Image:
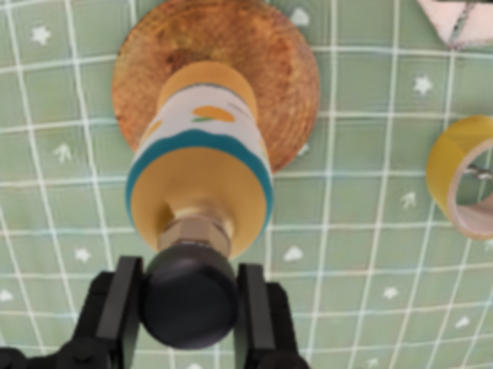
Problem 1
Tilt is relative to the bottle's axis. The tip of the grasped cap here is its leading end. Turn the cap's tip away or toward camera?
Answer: toward
